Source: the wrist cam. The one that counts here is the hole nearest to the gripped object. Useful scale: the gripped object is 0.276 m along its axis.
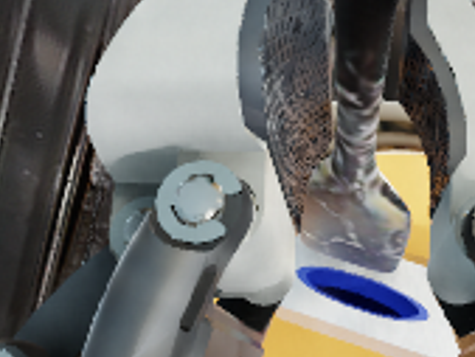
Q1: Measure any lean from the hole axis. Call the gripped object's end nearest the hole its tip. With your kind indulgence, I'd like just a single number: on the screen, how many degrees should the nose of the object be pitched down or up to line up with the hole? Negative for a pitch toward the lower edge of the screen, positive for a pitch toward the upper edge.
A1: +10°

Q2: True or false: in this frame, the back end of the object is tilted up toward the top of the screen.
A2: True

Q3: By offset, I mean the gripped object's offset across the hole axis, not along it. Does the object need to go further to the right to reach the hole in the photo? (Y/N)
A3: Y

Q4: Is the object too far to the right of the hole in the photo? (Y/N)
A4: N

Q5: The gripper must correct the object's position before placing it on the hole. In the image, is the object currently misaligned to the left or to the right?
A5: To the left

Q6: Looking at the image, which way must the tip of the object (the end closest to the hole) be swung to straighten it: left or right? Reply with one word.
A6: left

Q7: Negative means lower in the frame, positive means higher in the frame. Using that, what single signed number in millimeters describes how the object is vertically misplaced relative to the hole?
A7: +11 mm

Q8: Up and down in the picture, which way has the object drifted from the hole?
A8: Up

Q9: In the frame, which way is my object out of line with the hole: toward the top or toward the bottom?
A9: top
